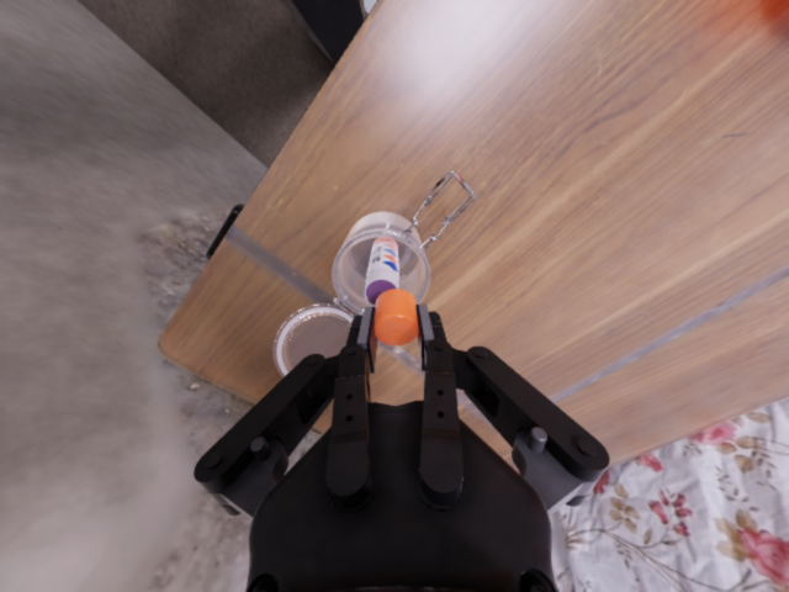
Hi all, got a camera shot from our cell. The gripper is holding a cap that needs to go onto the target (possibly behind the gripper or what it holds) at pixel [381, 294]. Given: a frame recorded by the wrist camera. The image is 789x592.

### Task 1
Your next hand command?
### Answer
Tilt the cap's tail end 9 degrees toward the camera, pivoting on its leading end. Shift the cap 10.1 mm left. Then push it straight on.
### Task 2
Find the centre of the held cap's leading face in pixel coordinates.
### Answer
[395, 304]
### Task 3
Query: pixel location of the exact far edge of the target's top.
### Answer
[381, 308]
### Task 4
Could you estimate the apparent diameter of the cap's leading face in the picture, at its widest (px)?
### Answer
40
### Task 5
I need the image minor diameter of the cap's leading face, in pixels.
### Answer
31
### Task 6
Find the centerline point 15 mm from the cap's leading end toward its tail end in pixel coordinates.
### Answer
[396, 320]
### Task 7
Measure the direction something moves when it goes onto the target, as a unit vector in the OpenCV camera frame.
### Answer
[-0.01, -0.50, 0.87]
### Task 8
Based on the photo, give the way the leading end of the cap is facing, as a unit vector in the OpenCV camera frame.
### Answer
[-0.01, -0.62, 0.78]
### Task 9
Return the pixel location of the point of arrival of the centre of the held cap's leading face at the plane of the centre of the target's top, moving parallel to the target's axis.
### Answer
[395, 294]
